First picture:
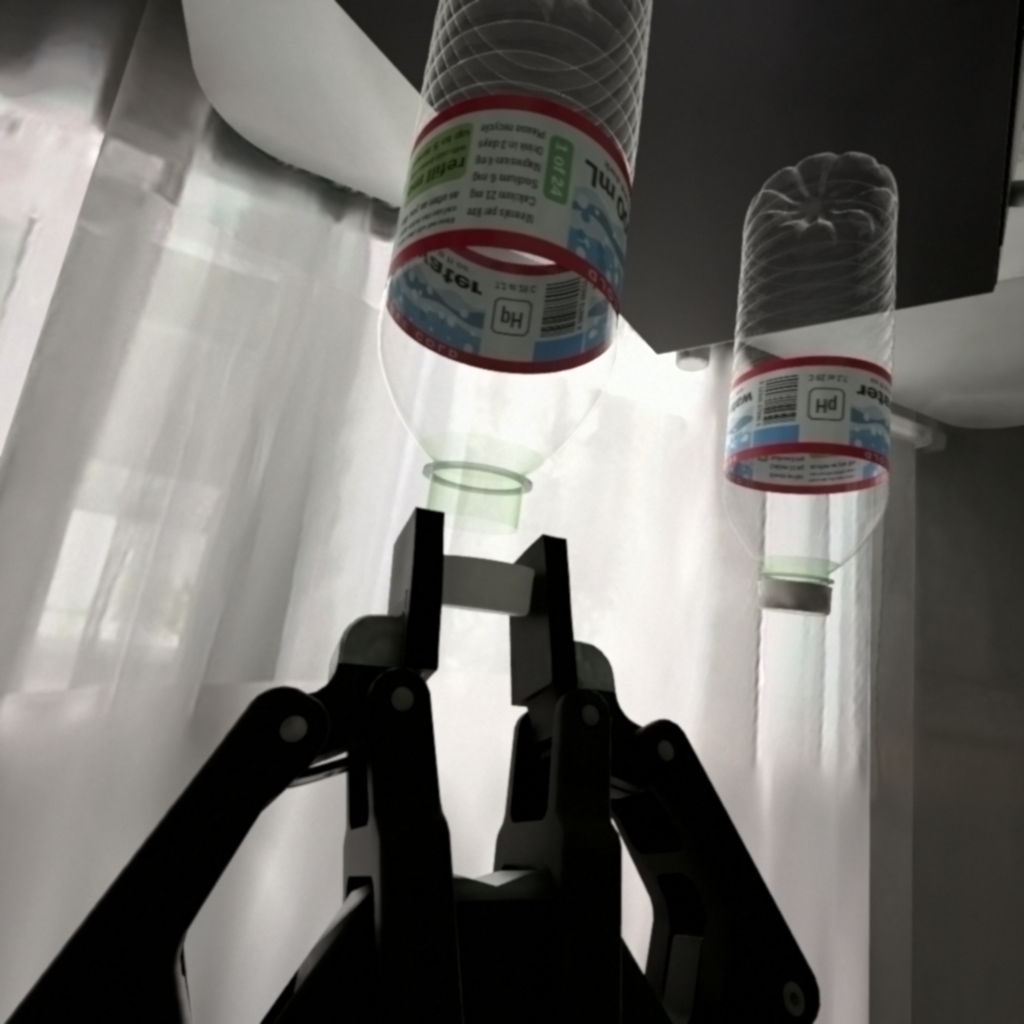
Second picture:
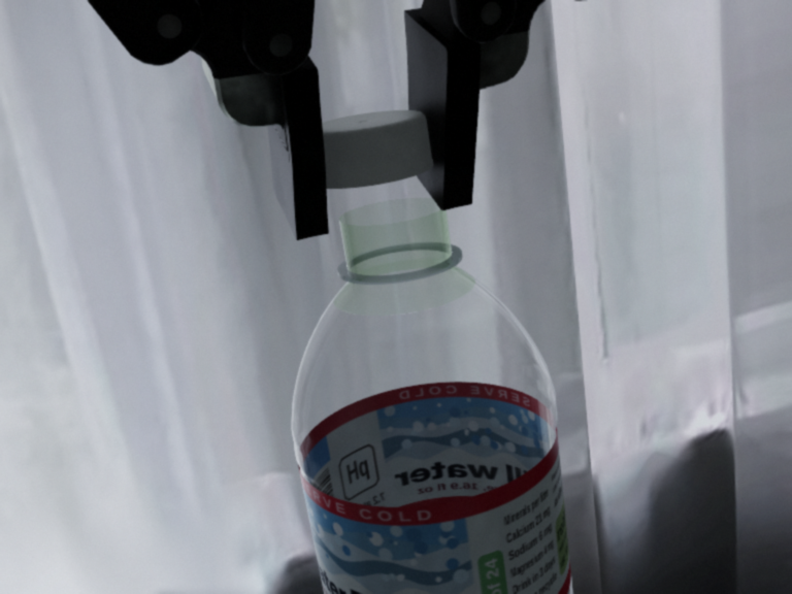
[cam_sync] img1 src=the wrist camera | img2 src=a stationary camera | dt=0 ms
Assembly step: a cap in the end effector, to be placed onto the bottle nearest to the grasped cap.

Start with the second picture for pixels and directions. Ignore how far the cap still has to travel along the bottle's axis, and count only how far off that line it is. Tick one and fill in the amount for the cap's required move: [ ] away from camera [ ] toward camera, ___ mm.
Away from camera, 1.4 mm
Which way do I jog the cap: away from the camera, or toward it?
away
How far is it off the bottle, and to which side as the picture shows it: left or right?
3.4 mm to the left
